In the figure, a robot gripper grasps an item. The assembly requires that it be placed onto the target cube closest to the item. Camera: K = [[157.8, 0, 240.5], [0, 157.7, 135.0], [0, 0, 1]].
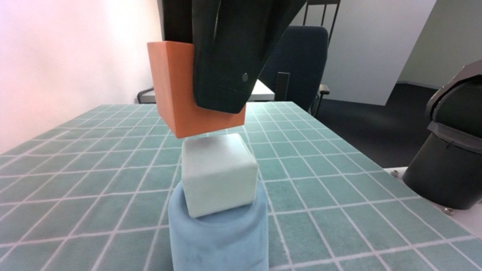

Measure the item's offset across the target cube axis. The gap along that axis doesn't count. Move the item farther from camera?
No
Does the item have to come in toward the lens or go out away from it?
in
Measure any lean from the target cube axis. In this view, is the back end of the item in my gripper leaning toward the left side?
No
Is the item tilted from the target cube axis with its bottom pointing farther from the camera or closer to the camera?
Closer
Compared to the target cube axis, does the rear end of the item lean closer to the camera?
No
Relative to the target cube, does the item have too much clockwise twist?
No.
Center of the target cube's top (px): (216, 149)
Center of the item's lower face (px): (200, 119)
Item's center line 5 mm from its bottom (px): (199, 110)
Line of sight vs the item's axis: 69°
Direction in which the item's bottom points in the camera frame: [-0.08, 0.89, 0.44]
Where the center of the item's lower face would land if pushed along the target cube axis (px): (202, 136)
